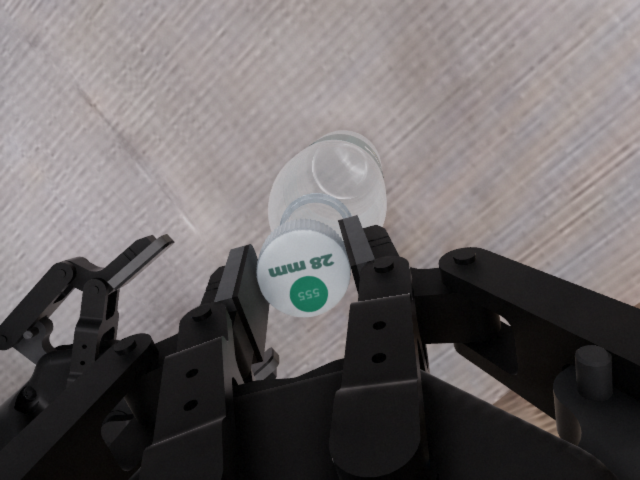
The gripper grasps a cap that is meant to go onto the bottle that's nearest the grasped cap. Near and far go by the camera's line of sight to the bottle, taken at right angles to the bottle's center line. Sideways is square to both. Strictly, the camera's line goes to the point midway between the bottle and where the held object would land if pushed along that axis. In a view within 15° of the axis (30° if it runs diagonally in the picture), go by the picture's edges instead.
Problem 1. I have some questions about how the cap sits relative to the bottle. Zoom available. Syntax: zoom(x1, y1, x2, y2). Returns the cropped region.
zoom(230, 190, 380, 340)
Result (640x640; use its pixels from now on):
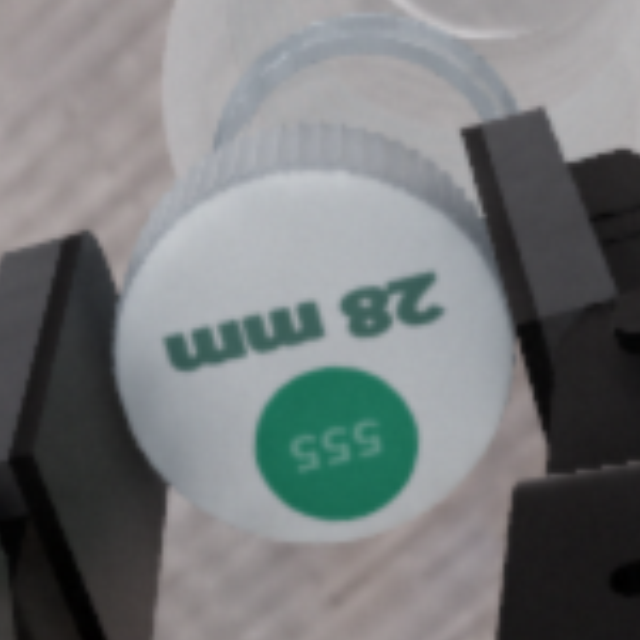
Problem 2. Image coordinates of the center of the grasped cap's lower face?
[316, 307]
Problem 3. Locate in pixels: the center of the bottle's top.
[352, 221]
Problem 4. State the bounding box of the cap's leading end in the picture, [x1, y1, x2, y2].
[125, 120, 506, 485]
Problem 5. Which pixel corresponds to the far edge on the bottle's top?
[293, 345]
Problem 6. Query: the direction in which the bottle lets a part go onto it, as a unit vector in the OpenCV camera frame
[0.11, -0.25, 0.96]
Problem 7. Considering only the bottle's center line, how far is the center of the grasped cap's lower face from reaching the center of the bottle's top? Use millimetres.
20.7 mm
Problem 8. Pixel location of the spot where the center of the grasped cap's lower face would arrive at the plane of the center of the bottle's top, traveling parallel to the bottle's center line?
[348, 241]
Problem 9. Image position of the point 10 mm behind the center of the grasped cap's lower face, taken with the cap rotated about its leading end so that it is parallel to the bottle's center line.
[298, 345]
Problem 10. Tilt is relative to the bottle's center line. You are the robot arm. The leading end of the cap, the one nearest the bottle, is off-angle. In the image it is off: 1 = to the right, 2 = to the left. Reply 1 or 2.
2
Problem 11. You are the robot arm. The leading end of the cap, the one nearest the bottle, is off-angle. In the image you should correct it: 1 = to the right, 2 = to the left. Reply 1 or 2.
1
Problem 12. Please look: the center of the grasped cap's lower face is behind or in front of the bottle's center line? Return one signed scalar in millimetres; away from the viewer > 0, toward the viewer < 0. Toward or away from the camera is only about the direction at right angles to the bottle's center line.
1.8
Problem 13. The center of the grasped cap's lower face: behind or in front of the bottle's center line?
Behind
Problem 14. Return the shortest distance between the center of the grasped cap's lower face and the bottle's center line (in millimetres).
1.9
